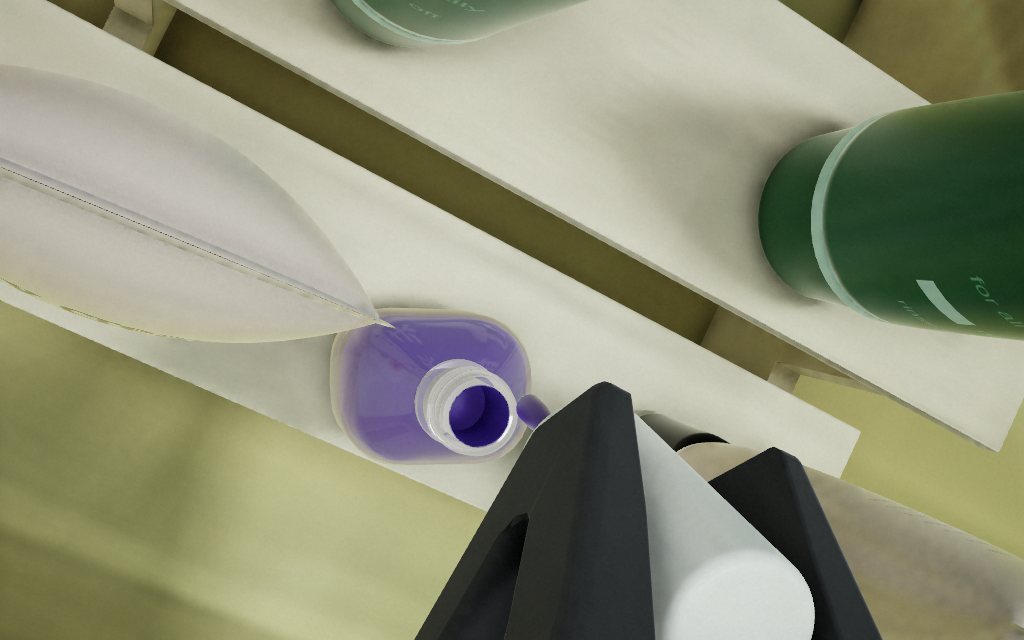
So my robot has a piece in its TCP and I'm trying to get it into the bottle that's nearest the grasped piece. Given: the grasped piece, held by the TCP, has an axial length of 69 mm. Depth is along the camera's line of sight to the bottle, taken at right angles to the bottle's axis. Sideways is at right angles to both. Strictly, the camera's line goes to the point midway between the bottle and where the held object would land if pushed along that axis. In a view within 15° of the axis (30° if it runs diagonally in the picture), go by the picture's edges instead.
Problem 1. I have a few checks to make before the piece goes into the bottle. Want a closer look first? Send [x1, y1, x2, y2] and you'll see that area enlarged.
[420, 280, 630, 490]
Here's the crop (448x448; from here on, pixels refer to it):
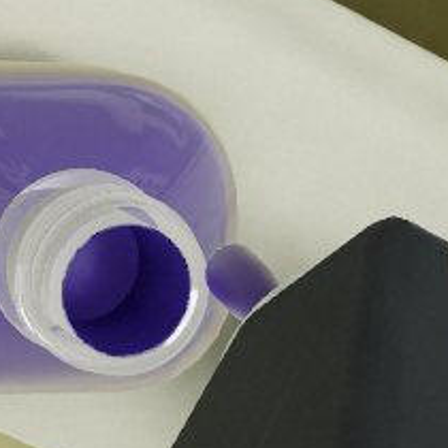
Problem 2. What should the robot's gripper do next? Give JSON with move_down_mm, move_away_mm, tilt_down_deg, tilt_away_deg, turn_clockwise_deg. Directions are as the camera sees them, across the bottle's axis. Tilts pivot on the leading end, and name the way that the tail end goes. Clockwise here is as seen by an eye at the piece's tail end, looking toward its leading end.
{"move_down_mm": 4.8, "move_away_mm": -3.2, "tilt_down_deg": -7, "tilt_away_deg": 0, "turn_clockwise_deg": 0}
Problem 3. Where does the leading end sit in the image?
(228, 266)
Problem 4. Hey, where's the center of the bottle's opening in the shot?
(127, 290)
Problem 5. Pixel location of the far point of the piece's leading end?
(252, 280)
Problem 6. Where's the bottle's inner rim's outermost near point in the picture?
(72, 259)
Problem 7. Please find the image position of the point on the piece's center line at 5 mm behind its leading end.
(248, 287)
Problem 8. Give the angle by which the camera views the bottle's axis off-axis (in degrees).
19°
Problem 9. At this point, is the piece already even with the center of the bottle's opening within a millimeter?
no
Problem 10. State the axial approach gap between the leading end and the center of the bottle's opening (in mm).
6 mm
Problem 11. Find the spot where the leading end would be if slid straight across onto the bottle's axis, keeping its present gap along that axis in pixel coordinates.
(152, 306)
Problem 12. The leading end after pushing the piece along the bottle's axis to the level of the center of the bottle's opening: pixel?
(200, 252)
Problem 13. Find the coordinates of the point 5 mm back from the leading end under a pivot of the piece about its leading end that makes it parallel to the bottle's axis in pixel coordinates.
(252, 279)
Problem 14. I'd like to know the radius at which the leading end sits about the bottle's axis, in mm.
6 mm
